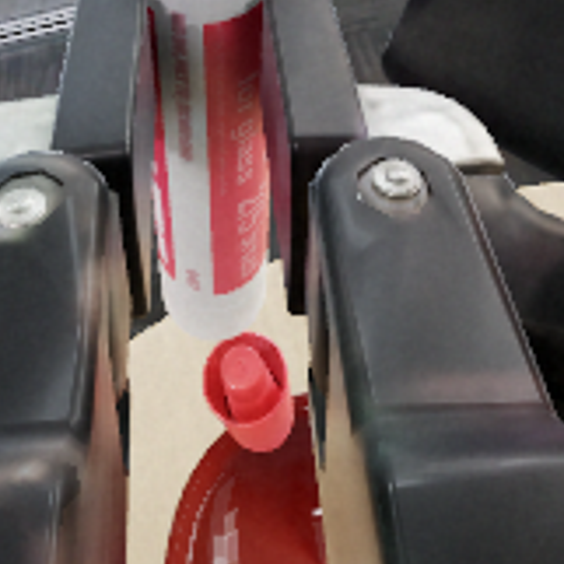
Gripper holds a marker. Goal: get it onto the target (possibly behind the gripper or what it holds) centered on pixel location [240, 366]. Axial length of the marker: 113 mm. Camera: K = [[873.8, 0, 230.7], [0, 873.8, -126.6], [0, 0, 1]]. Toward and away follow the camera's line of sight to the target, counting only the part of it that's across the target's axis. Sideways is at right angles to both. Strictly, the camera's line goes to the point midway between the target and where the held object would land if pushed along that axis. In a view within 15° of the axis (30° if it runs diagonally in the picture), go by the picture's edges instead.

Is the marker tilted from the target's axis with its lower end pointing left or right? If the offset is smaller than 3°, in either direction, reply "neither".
left

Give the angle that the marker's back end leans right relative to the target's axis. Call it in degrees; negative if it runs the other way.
9

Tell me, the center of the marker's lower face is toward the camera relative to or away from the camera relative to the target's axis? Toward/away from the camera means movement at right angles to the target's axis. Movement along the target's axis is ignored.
toward

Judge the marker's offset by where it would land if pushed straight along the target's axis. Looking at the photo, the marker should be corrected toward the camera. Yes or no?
No

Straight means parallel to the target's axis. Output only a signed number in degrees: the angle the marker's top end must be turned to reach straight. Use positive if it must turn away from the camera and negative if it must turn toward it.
4

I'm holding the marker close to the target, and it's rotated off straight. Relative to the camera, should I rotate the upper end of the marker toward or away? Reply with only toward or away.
away

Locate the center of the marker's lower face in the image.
[214, 290]

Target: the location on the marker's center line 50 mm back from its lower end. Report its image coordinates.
[208, 124]

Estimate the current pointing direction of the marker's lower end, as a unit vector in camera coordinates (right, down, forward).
[0.01, 0.77, 0.64]

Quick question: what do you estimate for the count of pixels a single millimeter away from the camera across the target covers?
4.9

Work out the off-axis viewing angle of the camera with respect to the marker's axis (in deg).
25°

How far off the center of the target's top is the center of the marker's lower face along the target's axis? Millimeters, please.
40.6 mm

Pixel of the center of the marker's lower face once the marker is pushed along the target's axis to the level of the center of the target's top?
[251, 380]
